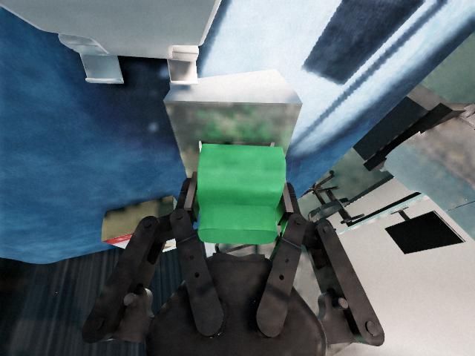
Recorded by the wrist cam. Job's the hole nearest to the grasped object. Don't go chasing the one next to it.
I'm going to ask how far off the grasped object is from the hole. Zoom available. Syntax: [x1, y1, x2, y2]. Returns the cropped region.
[190, 90, 330, 230]
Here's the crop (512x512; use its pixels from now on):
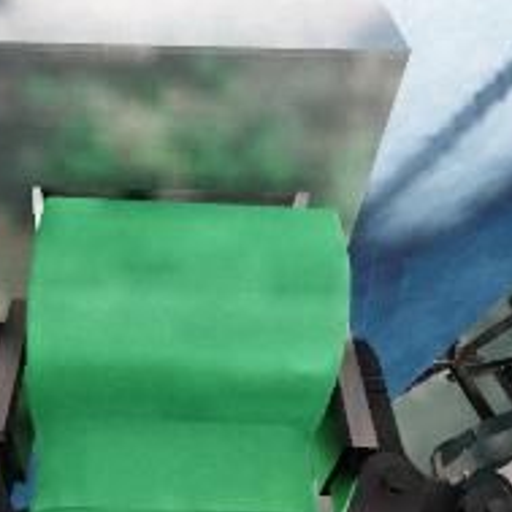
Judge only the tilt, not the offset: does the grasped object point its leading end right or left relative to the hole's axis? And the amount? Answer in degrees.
1 deg right
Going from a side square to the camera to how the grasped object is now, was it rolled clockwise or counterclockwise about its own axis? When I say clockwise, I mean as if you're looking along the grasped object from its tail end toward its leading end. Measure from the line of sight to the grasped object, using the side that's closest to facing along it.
clockwise
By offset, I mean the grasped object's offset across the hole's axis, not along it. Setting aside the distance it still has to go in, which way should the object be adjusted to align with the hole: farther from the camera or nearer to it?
Farther
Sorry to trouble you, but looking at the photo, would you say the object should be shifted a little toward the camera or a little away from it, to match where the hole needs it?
away
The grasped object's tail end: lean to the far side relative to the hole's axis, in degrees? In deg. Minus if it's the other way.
0
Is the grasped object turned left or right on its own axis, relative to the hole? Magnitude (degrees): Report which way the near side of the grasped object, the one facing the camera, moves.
1 deg right
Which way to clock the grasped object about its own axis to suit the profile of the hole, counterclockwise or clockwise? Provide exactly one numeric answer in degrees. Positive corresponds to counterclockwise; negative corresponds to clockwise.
+1
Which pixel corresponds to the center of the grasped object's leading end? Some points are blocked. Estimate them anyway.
(177, 296)
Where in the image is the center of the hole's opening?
(163, 283)
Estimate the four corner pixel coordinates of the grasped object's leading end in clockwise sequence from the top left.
(31, 193), (336, 206), (283, 371), (59, 363)
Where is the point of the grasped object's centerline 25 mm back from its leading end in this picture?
(177, 374)
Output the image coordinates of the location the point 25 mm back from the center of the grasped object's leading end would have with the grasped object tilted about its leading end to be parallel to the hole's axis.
(179, 374)
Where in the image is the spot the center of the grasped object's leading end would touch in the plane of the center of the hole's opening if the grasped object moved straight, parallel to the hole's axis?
(177, 271)
